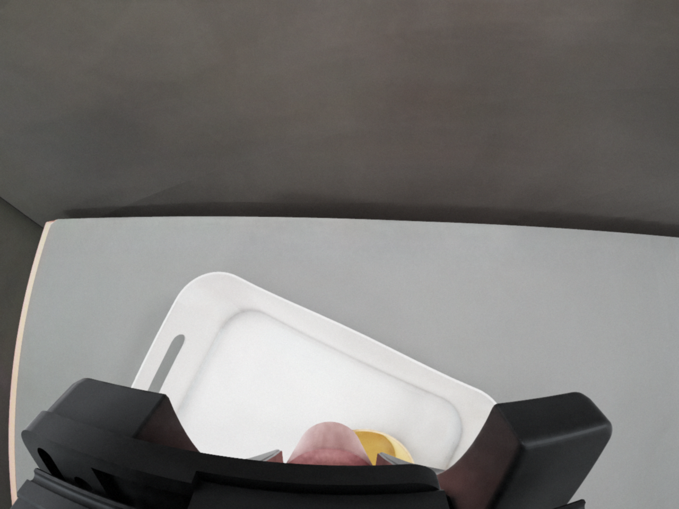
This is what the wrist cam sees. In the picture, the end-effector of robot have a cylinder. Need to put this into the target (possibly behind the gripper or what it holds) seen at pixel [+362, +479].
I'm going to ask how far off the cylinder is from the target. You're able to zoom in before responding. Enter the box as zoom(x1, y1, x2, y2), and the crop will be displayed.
zoom(230, 229, 510, 509)
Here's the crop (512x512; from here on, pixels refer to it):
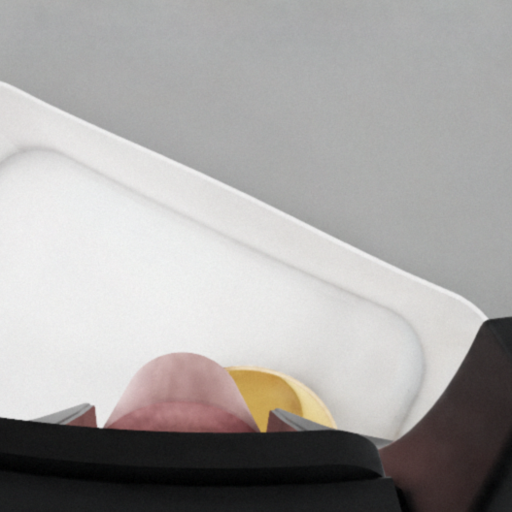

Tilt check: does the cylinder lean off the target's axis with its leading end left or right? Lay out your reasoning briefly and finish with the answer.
Leading end at (182, 407)
30 mm back along its center line: (182, 424)
If it were straight, that would be at (170, 424)
The difference has a component of 11.4 px right
At about 3.02 px/mm, that's 11.4 / 3.02 = 3.8 mm
Its back end leans asin(3.8 / 30) = 7° that way, so its leading end points left
=> left

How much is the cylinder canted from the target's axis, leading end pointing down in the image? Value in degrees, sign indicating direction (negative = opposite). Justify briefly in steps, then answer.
Leading end at (182, 407)
30 mm back along its center line: (182, 424)
If it were straight, that would be at (170, 424)
The difference has a component of 0.5 px up in the image
At about 2.79 px/mm, that's 0.5 / 2.79 = 0.2 mm
Its back end leans asin(0.2 / 30) = 0° that way
=> 0

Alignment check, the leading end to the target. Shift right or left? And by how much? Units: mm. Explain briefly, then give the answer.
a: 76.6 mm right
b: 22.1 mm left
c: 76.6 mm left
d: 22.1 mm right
Leading end at (182, 407), target at (242, 458)
Gap along the axis ≈ 6.6 mm
Pushed straight in, it lands at (184, 404)
Its miss has a component of 57.6 px left
Scale that way ≈ 2.61 px/mm
Offset = 57.6 / 2.61 = 22.1 mm
=> d

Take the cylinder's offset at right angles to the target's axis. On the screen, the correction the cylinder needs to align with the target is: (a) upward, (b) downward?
(b) downward

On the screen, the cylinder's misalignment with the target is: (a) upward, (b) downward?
(a) upward

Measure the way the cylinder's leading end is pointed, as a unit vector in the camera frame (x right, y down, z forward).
[-0.02, 0.37, 0.93]

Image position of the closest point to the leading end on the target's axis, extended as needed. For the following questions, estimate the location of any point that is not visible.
(241, 463)

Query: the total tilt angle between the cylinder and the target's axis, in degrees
7
